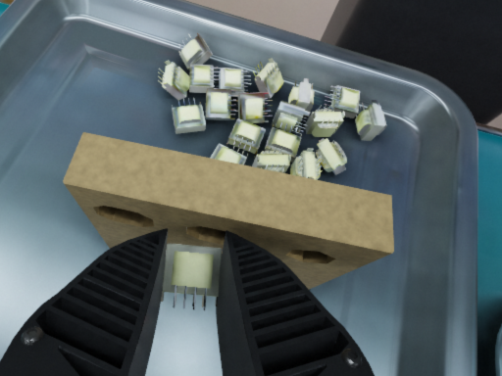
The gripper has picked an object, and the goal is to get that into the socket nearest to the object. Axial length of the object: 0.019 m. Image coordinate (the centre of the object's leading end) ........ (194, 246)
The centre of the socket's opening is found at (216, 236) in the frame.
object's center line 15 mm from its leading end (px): (189, 295)
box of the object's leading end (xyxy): [166, 242, 222, 249]
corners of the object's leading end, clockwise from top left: (166, 242), (222, 248), (220, 249), (167, 244)
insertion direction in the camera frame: [0.20, -0.87, 0.46]
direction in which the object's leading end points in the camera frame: [0.09, -0.95, 0.29]
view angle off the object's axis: 87°

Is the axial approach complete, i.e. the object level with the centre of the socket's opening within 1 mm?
no
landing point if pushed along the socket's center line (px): (197, 230)

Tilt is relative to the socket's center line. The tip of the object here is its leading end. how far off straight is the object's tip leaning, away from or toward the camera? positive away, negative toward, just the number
-11°

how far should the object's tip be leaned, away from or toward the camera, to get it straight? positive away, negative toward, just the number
+11°

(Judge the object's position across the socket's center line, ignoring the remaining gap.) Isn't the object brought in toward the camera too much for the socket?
Yes

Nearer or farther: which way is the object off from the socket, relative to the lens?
Nearer

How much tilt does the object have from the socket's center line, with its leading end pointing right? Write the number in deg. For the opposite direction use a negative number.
-7
